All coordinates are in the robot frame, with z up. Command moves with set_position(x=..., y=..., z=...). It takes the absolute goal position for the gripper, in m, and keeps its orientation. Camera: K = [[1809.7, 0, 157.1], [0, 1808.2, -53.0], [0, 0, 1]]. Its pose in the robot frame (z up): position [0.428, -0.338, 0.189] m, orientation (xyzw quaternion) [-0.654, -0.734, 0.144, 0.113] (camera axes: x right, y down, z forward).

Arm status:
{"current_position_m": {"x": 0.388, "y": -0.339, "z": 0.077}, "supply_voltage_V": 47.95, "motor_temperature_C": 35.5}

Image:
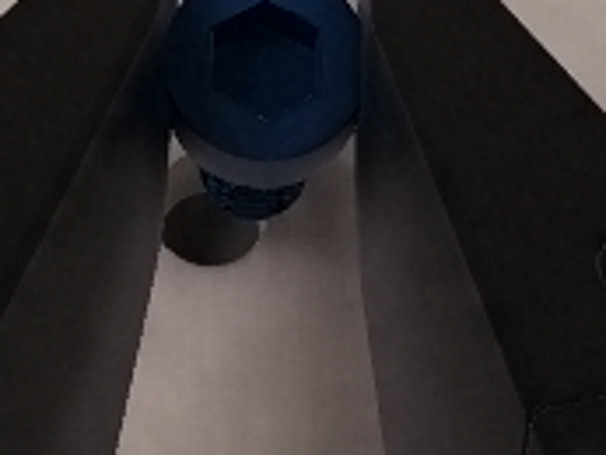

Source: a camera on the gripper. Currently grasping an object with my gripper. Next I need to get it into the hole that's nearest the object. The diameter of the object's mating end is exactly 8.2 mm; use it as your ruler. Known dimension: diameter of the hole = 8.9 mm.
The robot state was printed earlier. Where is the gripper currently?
{"x": 0.388, "y": -0.339, "z": 0.077}
